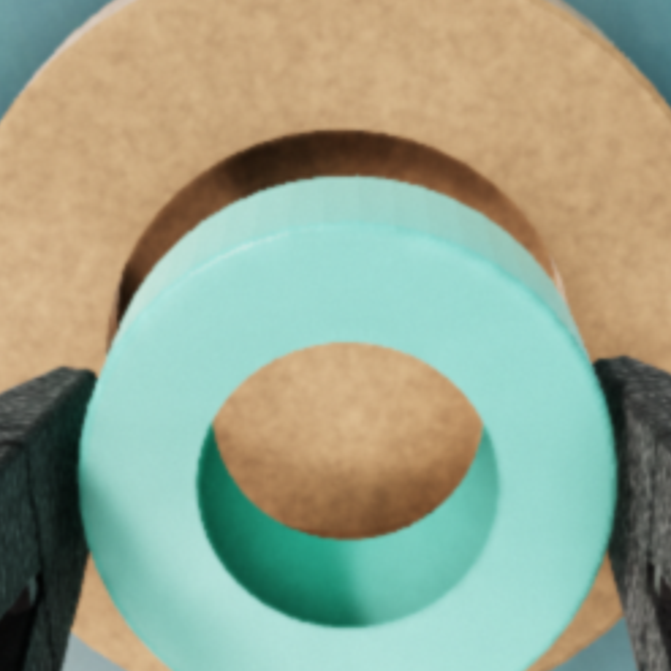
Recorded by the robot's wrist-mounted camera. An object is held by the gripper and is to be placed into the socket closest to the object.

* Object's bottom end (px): (347, 412)
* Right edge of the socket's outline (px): (573, 348)
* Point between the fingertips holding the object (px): (344, 411)
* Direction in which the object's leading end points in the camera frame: [0.01, -0.22, 0.97]
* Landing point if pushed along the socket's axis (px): (344, 336)
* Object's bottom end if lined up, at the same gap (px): (343, 437)

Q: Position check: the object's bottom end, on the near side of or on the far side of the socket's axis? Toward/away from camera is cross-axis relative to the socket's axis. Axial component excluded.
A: Near side

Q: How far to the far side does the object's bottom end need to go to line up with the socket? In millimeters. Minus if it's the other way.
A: 2.3

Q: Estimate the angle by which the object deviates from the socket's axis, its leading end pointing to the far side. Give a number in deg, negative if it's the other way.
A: 1
